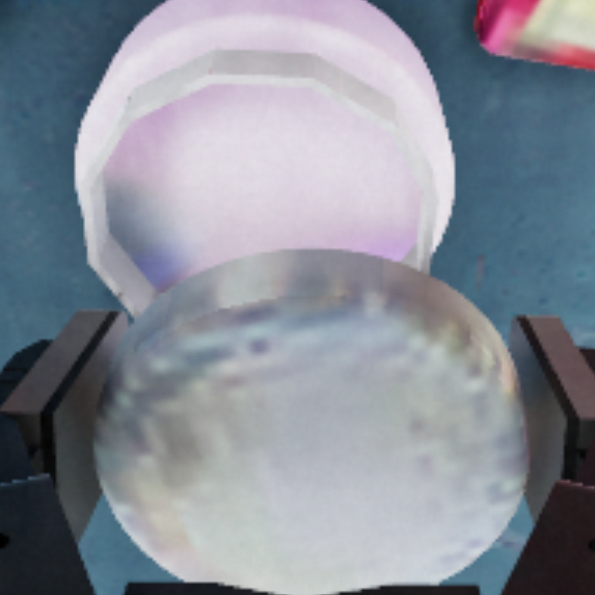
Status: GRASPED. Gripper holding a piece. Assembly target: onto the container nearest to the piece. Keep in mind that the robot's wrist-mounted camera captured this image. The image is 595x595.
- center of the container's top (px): (260, 231)
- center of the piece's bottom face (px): (314, 419)
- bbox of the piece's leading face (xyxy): [106, 247, 521, 557]
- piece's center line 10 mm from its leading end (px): (312, 471)
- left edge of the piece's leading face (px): (102, 407)
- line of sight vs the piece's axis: 44.1°
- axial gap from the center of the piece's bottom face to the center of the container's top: 20 mm
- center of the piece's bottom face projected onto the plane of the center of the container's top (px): (317, 326)
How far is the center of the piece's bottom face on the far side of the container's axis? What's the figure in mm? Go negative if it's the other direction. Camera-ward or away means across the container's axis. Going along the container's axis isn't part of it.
18
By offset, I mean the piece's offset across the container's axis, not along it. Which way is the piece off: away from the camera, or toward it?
away
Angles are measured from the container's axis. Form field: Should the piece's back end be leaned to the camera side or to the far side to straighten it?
The back end should be leaned 2.5° to the far side.
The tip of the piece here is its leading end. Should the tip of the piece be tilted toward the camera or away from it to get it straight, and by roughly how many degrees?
Toward the camera, 2.5°
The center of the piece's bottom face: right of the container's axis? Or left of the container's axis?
right
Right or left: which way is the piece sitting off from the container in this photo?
right
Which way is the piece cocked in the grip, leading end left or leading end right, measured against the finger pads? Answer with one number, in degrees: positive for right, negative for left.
-0.2
